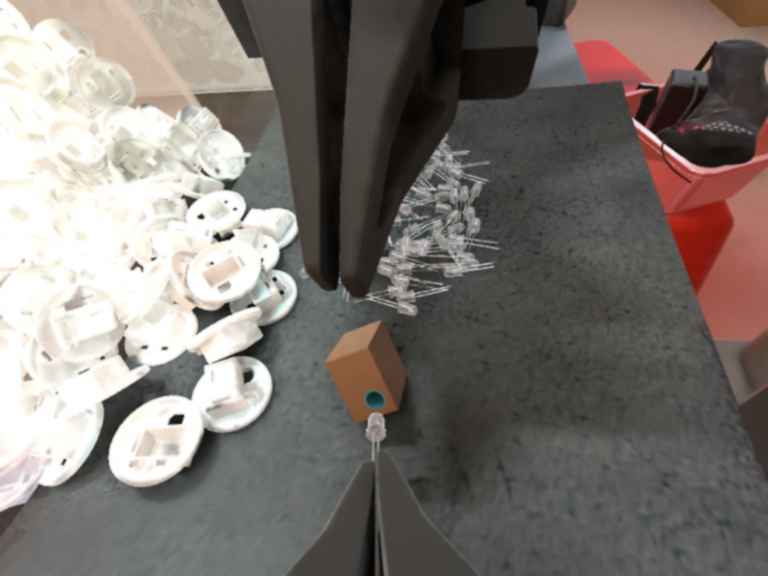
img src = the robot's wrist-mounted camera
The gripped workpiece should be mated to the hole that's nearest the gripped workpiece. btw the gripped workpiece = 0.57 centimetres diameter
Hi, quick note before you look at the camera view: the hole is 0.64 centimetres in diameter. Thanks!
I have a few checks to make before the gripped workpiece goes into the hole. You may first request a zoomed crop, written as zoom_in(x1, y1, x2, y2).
zoom_in(300, 330, 470, 500)
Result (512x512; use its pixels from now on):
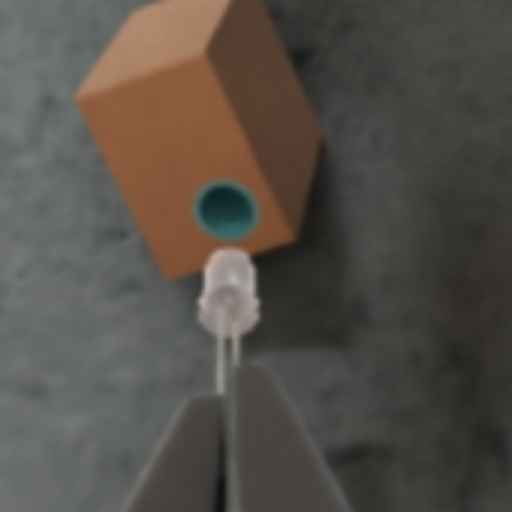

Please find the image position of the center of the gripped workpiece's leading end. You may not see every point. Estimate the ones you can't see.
(230, 260)

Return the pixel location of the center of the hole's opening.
(226, 210)

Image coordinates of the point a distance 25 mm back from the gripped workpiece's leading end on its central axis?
(223, 436)

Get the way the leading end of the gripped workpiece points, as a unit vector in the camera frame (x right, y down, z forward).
[0.01, -0.28, 0.96]

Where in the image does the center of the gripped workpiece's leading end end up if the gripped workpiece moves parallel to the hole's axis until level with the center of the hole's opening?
(254, 188)

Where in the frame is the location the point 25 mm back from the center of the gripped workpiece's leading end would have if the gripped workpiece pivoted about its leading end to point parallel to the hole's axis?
(174, 430)

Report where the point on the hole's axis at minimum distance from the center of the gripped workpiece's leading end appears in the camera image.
(199, 284)

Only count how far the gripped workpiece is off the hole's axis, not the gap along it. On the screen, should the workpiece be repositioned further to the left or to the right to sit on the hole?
It should be repositioned further to the left.

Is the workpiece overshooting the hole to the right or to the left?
right

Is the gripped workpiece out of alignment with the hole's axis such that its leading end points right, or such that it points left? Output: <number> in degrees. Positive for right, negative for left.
-9

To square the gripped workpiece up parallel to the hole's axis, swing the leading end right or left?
Right

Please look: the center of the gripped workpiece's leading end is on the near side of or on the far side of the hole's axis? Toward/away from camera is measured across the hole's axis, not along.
Near side

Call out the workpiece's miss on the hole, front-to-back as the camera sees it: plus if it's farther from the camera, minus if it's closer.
-4 mm
